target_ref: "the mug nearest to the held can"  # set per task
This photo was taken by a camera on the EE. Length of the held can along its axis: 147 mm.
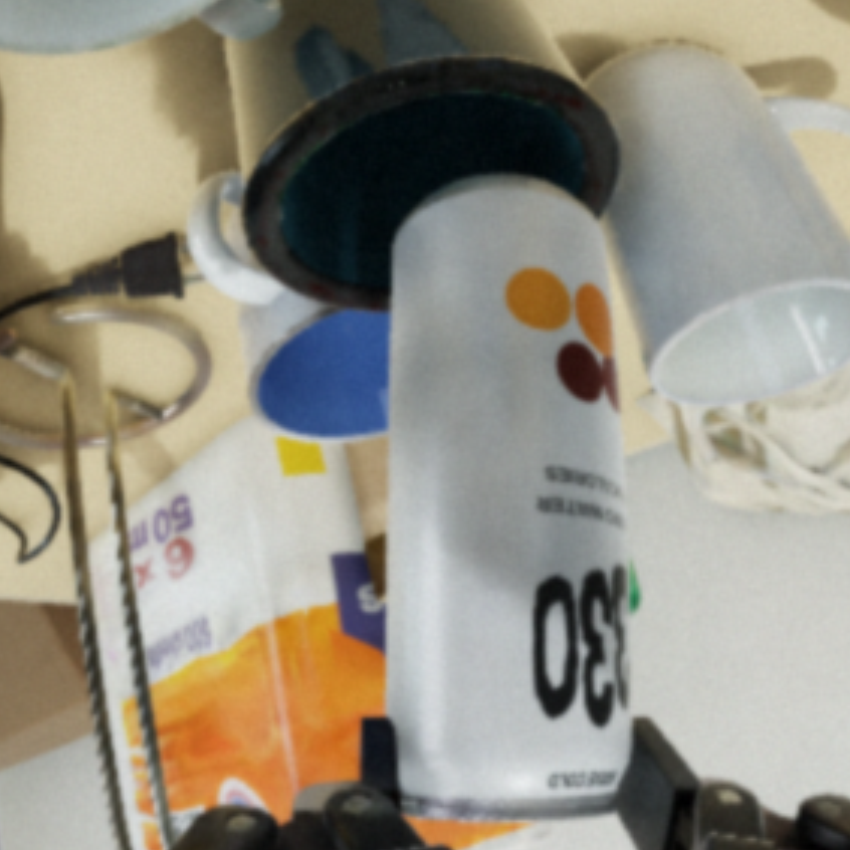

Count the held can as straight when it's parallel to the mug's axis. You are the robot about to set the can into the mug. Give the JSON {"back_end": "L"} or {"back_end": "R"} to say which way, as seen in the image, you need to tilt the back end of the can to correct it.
{"back_end": "R"}
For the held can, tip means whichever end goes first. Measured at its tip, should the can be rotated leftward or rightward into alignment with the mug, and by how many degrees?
Leftward, 12°
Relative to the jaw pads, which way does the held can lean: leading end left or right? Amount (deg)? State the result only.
1° left
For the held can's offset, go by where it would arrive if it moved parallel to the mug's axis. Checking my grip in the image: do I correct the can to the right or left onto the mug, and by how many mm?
Left, 14 mm
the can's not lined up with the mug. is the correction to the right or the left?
to the left
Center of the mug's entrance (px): [436, 207]
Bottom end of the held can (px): [497, 226]
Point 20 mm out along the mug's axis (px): [453, 261]
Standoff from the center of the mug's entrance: 12 mm
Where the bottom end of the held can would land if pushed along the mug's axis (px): [485, 194]
